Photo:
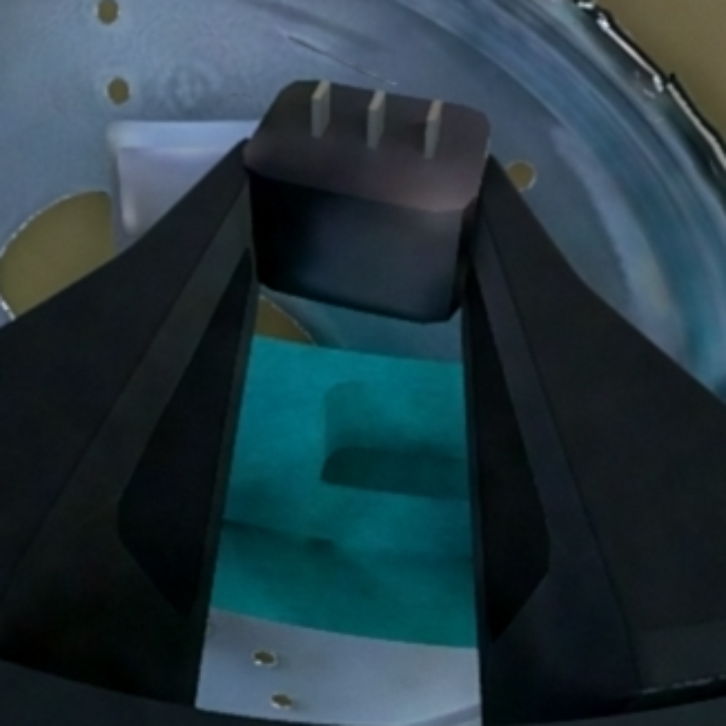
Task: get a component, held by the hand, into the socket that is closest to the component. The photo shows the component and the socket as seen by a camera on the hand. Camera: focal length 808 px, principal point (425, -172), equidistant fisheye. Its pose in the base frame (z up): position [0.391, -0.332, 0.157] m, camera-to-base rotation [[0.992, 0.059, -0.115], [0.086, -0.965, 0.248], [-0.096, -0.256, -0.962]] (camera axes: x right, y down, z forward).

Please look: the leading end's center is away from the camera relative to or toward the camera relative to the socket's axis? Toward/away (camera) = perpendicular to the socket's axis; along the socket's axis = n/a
Away

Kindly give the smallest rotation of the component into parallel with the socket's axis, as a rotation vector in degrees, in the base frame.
[-13, -1, 2]

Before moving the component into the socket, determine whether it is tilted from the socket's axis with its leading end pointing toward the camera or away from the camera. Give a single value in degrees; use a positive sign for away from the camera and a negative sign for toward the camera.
13

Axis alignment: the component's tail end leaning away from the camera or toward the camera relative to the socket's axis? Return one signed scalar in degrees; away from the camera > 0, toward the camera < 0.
-13

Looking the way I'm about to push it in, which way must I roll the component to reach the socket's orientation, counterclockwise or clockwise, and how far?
Counterclockwise, 4°.

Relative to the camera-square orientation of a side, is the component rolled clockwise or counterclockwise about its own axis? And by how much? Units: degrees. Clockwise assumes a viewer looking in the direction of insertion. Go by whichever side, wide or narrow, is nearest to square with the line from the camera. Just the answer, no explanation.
Clockwise, 13°

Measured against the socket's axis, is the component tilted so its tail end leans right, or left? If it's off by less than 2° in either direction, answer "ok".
ok

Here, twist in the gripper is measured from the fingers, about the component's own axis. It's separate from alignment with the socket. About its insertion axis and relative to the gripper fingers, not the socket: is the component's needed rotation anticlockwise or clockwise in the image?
anticlockwise

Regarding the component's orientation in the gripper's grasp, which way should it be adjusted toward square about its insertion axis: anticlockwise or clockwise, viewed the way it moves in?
Anticlockwise

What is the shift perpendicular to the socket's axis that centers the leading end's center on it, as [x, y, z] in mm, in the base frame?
[9.4, -2.8, 8.4]

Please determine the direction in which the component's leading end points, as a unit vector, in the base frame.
[-0.04, -0.85, -0.52]

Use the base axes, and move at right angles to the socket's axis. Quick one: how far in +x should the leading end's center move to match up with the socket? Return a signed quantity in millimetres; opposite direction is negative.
9.4

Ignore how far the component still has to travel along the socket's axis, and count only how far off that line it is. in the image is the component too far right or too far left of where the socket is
too far left

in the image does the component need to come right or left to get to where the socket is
right

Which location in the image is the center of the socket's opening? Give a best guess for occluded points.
(417, 439)

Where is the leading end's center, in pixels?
(366, 254)

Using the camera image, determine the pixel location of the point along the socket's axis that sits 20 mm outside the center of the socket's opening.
(424, 341)

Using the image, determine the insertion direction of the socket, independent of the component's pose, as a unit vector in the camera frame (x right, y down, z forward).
[-0.05, 1.00, 0.07]

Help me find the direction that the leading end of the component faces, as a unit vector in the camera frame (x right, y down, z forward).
[-0.06, 0.95, 0.29]

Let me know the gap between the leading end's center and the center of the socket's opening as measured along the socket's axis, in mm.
27.5 mm

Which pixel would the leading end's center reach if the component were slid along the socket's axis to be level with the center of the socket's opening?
(363, 392)
